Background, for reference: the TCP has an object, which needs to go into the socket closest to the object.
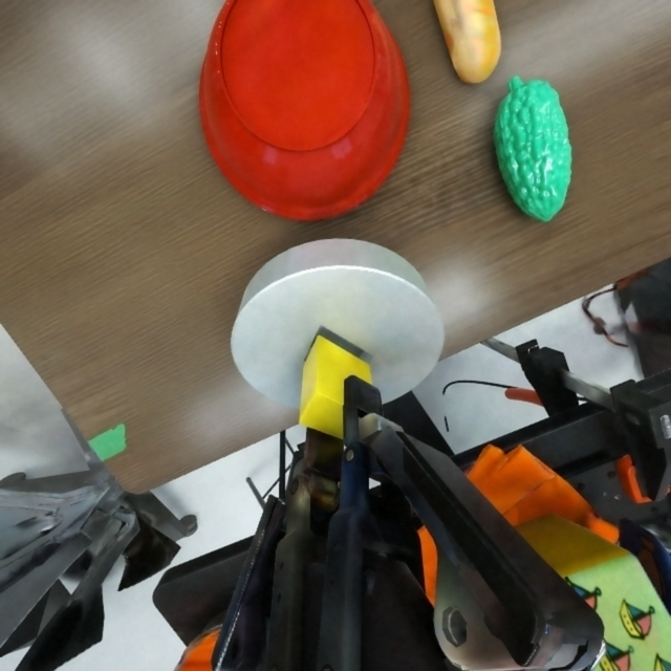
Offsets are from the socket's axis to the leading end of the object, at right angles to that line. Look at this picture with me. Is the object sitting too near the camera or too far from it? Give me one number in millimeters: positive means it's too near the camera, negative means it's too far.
-4 mm
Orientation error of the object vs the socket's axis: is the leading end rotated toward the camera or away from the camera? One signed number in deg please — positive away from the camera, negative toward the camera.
1
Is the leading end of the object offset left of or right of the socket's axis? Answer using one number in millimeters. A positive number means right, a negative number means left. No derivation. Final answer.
-2
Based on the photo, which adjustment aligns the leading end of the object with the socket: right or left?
right
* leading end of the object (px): x=336, y=365
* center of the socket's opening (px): x=338, y=358
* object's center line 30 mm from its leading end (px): x=337, y=408
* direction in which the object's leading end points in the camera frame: [-0.02, -0.68, 0.73]
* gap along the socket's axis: 2 mm
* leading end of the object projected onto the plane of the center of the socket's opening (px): x=336, y=362
